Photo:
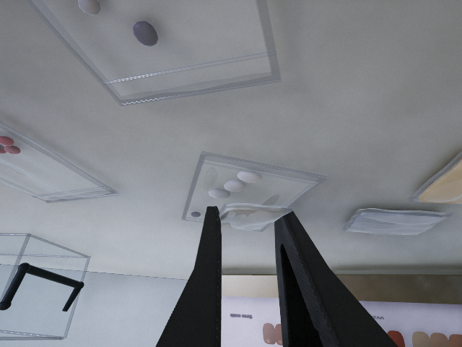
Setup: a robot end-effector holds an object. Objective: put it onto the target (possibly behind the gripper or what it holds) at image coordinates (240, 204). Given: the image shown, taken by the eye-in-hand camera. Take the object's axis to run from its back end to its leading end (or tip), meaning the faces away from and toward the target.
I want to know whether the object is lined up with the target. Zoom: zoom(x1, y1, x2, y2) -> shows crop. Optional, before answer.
zoom(140, 40, 400, 300)
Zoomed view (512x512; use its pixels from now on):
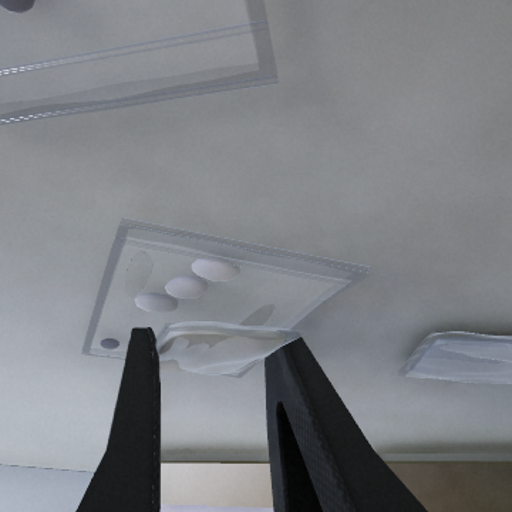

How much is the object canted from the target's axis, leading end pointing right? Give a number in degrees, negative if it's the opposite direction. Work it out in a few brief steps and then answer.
Leading end at [210, 340]
10 mm back along its center line: [211, 383]
If it were straight, that would be at [208, 382]
The difference has a component of 3.5 px right
At about 4.47 px/mm, that's 3.5 / 4.47 = 0.8 mm
Its back end leans asin(0.8 / 10) = 5° that way, so its leading end points left
Final answer: -5

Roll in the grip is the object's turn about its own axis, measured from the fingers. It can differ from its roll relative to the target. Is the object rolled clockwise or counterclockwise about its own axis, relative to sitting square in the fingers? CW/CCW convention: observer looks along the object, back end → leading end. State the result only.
clockwise

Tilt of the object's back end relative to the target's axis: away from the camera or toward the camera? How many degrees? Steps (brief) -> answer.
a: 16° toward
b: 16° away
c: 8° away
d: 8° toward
If it were straight, the object would be seen about 69° from end-on
It's seen about 77° from end-on
Its back end leans 77 - 69 = 8° away from the camera, so its leading end points toward the camera
Final answer: c

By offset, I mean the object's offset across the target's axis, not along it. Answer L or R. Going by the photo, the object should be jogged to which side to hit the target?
L

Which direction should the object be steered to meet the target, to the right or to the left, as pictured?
It should be steered to the left.
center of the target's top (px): [197, 324]
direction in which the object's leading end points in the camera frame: [0.00, -0.93, 0.36]
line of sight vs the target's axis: 68°
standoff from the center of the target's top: 3.8 mm
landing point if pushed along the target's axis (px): [211, 324]
